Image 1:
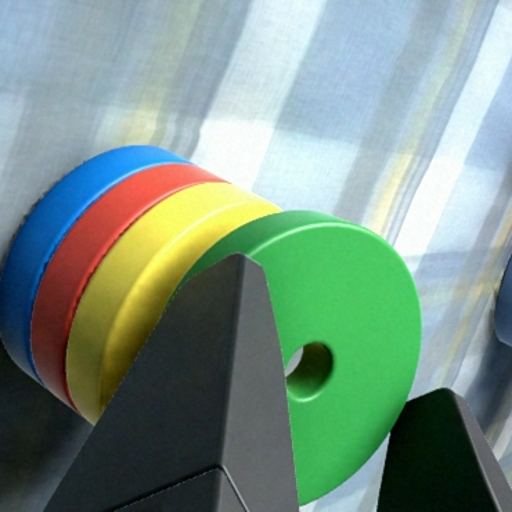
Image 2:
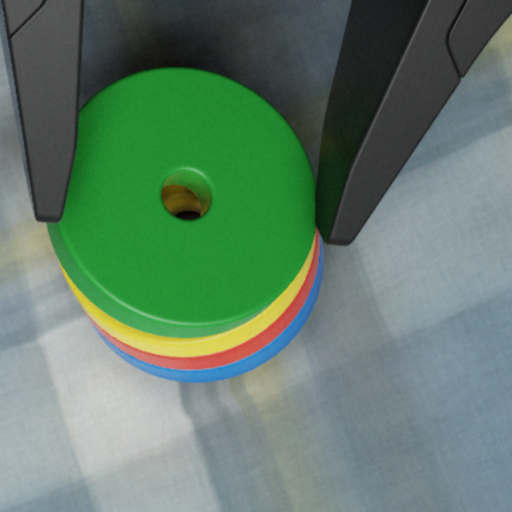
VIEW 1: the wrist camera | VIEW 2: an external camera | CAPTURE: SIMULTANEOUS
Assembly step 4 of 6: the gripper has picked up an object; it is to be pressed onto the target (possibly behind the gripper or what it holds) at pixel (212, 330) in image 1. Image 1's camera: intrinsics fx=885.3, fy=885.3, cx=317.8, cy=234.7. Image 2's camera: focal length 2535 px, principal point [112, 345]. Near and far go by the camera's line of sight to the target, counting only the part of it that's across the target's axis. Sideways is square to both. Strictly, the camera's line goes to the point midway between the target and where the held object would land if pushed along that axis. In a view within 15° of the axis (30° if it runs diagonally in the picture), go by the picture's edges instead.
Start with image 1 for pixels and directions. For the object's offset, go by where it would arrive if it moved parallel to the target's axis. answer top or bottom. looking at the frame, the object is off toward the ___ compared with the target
top
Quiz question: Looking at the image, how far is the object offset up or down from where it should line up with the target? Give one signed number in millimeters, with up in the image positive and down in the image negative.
+2.5 mm
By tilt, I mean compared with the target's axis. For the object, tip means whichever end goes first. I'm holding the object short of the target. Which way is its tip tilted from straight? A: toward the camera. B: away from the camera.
B
